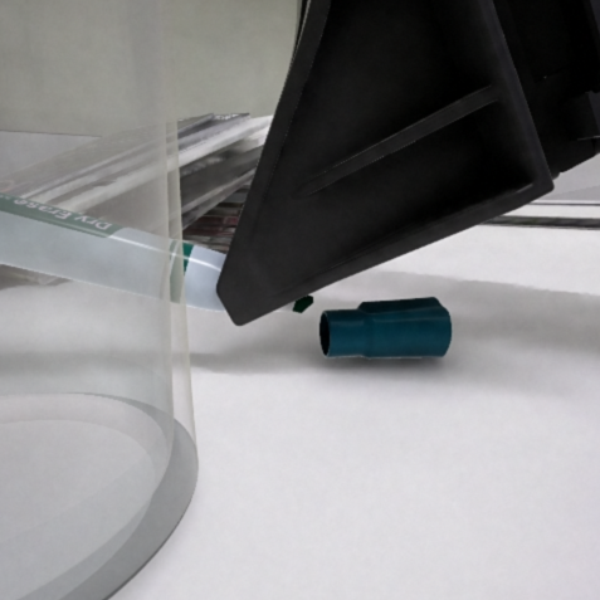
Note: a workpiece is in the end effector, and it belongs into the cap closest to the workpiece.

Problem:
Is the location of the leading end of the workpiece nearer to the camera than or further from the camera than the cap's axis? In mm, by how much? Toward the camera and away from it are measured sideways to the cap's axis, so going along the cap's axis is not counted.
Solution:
Nearer, 2 mm
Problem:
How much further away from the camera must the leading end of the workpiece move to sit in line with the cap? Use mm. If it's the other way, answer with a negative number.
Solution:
2
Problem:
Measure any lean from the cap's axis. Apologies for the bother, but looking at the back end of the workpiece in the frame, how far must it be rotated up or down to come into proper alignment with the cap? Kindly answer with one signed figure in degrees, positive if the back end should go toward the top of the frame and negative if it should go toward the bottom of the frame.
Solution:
-16.3°
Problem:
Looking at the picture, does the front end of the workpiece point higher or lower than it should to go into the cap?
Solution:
lower
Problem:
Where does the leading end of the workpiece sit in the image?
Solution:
[311, 303]
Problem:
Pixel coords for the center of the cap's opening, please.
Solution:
[324, 334]
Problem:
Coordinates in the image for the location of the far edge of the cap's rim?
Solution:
[319, 333]
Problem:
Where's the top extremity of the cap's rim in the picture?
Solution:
[323, 312]
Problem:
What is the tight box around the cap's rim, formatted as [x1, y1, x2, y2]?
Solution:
[319, 313, 329, 355]
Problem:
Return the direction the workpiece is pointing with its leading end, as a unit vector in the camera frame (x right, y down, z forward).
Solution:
[0.96, 0.23, 0.12]
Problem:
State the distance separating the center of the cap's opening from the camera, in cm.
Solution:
14.4 cm
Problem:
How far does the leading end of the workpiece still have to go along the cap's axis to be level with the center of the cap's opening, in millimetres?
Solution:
4 mm
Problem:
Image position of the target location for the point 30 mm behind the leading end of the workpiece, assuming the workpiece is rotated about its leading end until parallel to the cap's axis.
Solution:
[205, 308]
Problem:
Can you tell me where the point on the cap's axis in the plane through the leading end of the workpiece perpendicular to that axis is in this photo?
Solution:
[311, 334]
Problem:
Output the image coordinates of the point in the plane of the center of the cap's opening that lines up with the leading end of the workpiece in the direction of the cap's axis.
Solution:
[324, 303]
